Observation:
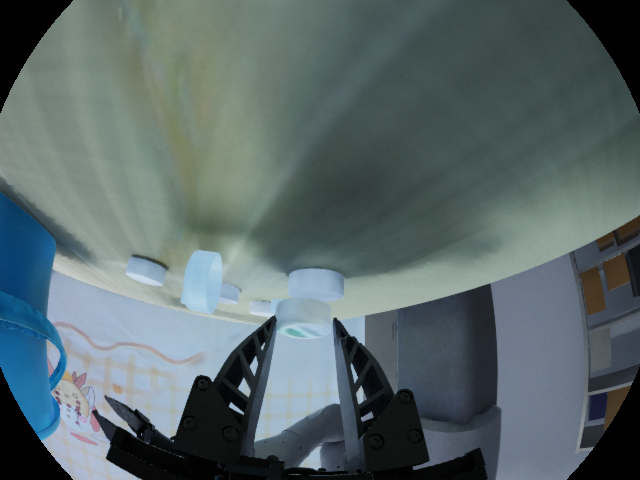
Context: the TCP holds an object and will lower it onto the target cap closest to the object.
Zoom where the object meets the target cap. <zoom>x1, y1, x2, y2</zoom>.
<zoom>240, 240, 370, 370</zoom>
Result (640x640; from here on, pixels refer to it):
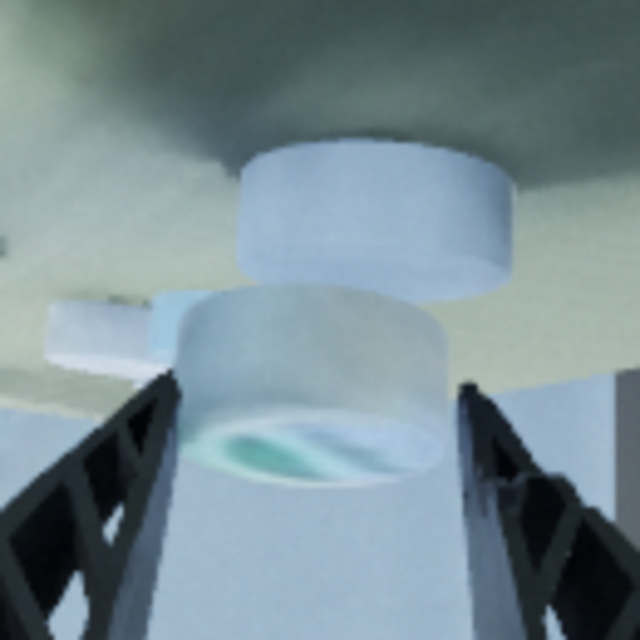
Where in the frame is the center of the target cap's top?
(373, 280)
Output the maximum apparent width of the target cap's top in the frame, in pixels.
274 px
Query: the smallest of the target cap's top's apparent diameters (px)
55 px
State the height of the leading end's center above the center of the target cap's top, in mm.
8 mm
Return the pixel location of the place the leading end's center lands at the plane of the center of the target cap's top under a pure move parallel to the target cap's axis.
(316, 277)
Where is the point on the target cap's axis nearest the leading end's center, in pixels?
(370, 340)
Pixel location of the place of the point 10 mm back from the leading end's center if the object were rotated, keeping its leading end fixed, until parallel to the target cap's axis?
(308, 419)
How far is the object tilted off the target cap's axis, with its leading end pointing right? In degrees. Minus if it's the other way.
-1
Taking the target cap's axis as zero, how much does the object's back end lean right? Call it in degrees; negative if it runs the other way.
1
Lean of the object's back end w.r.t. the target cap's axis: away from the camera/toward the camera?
Toward
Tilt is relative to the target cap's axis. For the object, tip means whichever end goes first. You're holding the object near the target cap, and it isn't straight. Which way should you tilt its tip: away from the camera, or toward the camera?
toward
